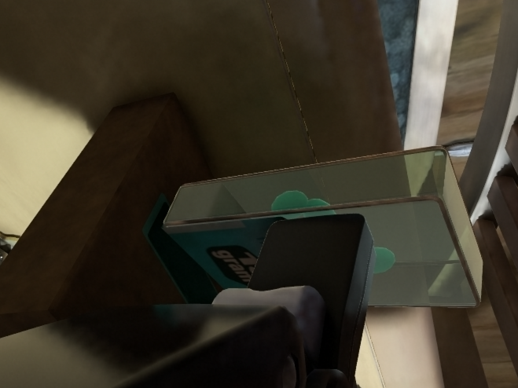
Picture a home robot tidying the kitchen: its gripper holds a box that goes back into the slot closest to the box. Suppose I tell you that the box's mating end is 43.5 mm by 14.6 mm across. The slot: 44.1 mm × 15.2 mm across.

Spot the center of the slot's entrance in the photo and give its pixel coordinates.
(188, 272)

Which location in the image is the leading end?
(212, 249)

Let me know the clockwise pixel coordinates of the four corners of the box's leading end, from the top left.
(177, 182), (253, 267), (241, 306), (158, 226)

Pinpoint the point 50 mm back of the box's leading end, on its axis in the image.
(380, 236)

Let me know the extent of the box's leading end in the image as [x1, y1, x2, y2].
[158, 182, 253, 306]

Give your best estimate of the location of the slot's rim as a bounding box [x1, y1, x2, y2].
[147, 198, 221, 338]

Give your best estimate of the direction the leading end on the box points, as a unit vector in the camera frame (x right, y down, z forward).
[-0.83, 0.06, 0.55]

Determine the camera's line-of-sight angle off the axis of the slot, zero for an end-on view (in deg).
62.6°

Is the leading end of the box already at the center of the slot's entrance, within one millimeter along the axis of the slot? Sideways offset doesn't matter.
No

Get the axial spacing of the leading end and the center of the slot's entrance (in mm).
8 mm

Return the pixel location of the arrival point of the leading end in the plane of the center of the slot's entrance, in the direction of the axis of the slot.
(187, 252)

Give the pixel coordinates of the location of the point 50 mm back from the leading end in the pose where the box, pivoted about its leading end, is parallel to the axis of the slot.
(389, 226)

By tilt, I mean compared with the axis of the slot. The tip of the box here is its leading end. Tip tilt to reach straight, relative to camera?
12.5° toward the camera.

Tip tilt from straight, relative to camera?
12.5° away from the camera.

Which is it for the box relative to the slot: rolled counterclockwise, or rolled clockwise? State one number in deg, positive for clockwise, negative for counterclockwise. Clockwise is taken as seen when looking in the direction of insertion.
-10.7

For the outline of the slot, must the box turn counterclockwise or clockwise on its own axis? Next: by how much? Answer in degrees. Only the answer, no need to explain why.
Clockwise, 10.7°

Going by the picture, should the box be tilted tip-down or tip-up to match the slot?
tip-down

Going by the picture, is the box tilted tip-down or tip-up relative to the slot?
tip-up

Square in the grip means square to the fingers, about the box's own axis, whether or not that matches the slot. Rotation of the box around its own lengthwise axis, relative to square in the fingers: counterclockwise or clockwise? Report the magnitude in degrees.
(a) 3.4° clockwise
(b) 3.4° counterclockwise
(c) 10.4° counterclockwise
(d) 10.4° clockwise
c

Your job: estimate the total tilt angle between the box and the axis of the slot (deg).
12.7°
